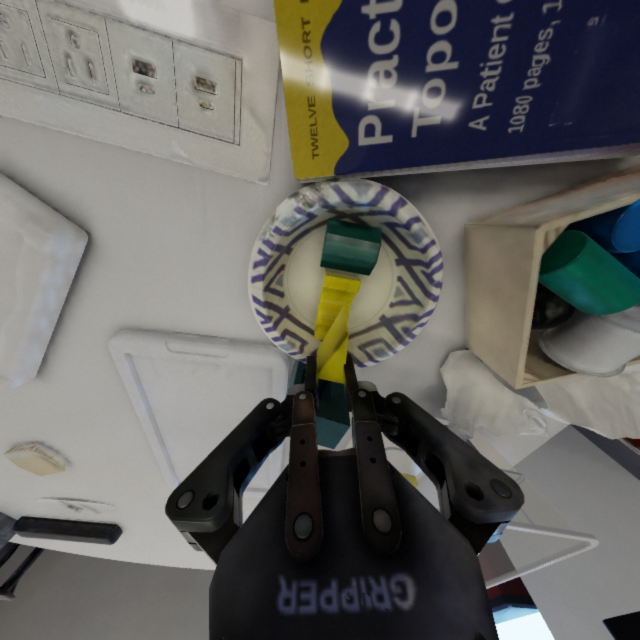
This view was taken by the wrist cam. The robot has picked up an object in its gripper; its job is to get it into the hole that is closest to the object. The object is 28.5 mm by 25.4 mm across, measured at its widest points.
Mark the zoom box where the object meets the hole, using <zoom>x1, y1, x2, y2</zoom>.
<zoom>220, 270, 380, 430</zoom>
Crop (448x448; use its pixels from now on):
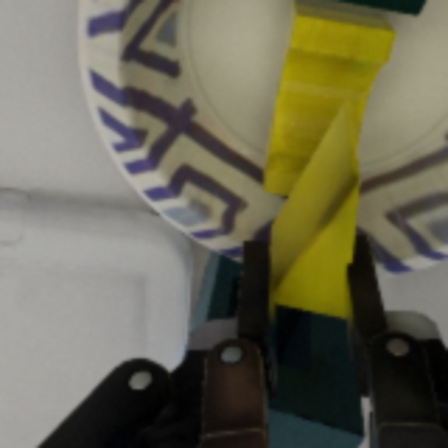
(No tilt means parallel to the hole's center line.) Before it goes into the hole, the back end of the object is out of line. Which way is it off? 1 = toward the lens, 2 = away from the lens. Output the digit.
1
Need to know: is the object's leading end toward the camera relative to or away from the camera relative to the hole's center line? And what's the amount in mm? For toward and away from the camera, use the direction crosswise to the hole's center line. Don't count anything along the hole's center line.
away, 8 mm
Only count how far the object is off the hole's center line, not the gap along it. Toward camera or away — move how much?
8 mm toward the camera.
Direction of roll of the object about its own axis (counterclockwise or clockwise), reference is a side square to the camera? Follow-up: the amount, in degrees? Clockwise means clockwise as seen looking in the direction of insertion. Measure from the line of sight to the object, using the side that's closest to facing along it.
counterclockwise, 31°
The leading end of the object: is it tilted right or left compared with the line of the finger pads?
left
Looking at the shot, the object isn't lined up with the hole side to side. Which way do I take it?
Left
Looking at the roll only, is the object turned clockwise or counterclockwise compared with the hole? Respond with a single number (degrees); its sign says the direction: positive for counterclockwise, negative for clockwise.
7
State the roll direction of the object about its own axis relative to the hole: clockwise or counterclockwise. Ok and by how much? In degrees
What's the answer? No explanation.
counterclockwise, 7°
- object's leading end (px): (306, 270)
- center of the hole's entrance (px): (269, 321)
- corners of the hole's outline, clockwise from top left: (233, 275), (310, 300), (311, 374), (221, 346)
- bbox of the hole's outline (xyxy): [221, 275, 311, 374]
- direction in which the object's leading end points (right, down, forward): [-0.35, 0.68, 0.65]
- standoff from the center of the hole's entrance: 18 mm
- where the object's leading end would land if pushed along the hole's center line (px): (285, 310)
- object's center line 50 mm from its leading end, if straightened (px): (375, 139)
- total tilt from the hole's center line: 16°
